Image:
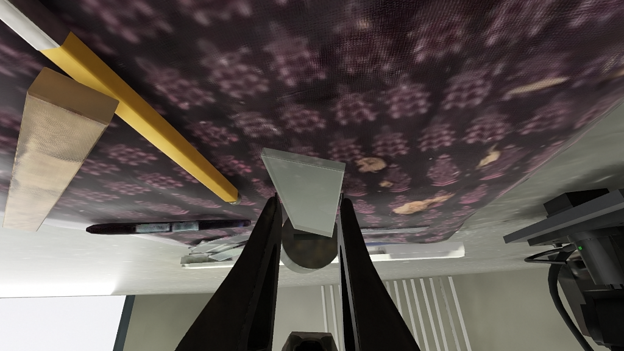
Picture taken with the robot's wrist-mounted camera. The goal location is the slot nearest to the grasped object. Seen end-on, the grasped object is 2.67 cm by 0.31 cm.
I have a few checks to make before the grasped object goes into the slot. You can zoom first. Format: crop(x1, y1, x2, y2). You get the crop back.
crop(250, 140, 410, 300)
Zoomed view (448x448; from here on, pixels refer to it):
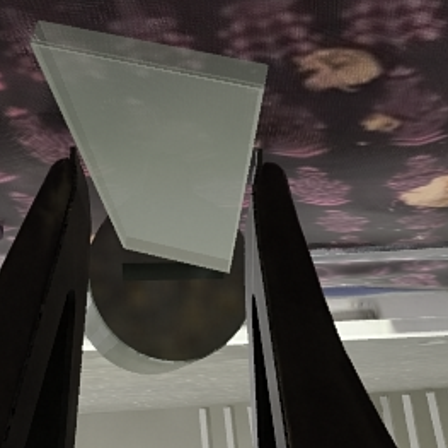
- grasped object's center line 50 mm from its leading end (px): (168, 195)
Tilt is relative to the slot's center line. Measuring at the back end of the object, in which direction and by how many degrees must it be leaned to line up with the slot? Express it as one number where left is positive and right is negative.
-15°
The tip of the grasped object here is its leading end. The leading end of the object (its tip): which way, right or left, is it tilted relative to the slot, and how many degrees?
Right, 15°
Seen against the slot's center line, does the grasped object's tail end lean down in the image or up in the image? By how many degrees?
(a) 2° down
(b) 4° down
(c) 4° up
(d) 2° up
a
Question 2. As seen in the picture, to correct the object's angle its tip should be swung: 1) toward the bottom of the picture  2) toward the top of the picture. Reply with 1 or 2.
1
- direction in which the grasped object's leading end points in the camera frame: [0.04, 0.42, 0.91]
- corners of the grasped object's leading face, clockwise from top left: (127, 236), (231, 260), (229, 273), (123, 248)
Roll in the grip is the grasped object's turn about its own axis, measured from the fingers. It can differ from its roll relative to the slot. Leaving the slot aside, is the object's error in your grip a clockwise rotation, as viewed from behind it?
Yes
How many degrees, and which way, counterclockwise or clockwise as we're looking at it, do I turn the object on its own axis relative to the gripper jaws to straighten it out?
13 degrees counterclockwise
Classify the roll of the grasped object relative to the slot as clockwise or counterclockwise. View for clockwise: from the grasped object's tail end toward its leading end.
clockwise
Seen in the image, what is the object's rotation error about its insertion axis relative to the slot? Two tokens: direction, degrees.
clockwise 17
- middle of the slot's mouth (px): (173, 271)
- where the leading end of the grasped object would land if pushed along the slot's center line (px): (161, 271)
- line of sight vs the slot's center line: 18°
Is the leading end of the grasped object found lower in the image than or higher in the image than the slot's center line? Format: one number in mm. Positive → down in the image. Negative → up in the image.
0.4
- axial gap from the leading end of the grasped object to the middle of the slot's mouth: 19.6 mm
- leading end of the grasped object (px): (177, 254)
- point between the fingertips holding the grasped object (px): (166, 176)
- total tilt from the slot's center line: 15°
